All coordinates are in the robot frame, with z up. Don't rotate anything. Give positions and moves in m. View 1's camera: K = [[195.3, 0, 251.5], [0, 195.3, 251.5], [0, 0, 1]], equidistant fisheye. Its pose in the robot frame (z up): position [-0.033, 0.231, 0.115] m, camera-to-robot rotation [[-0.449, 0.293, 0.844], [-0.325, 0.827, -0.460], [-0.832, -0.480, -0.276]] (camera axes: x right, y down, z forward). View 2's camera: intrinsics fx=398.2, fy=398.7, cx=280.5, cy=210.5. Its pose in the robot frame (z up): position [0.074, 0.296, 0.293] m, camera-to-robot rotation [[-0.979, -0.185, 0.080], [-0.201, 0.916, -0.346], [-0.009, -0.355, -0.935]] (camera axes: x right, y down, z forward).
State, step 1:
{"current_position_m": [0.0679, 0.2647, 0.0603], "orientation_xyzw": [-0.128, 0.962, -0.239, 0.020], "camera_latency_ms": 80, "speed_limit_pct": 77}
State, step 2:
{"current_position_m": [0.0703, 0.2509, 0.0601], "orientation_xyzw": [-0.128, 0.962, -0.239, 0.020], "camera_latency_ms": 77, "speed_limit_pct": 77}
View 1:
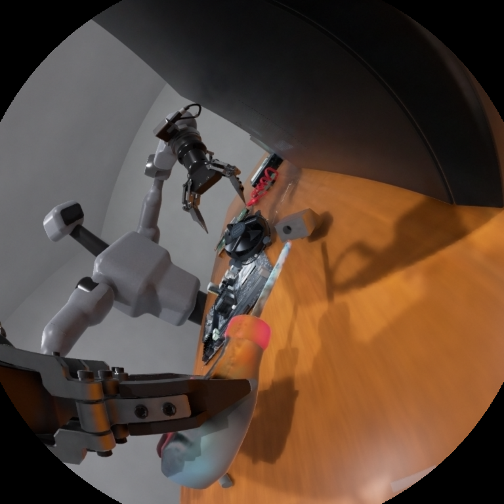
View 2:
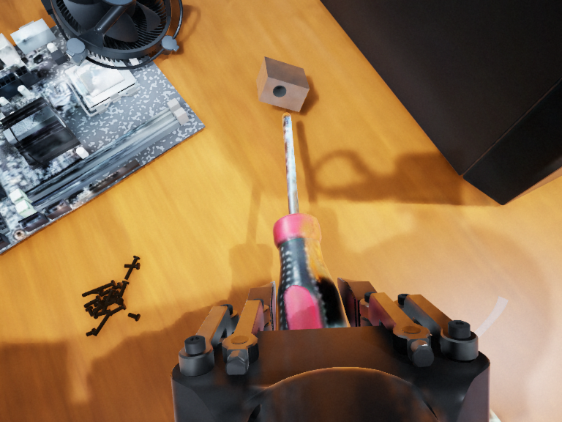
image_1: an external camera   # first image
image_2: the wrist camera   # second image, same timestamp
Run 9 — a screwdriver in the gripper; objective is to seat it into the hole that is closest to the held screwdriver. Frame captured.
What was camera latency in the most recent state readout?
77 ms
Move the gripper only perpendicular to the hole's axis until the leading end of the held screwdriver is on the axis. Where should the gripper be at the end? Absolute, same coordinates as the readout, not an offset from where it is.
[0.0739, 0.2482, 0.0686]
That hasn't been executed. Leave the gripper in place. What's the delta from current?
[0.0000, 0.0000, 0.0000]
